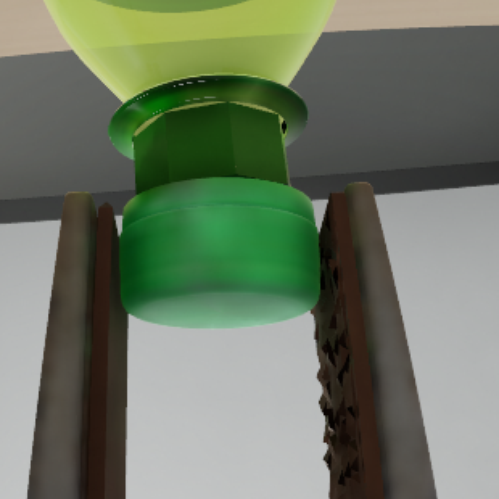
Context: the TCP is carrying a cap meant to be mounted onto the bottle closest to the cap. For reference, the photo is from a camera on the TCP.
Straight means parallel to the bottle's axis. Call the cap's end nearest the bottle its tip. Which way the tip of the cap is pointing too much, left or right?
It points too much to the right.
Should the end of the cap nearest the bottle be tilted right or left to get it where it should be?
left
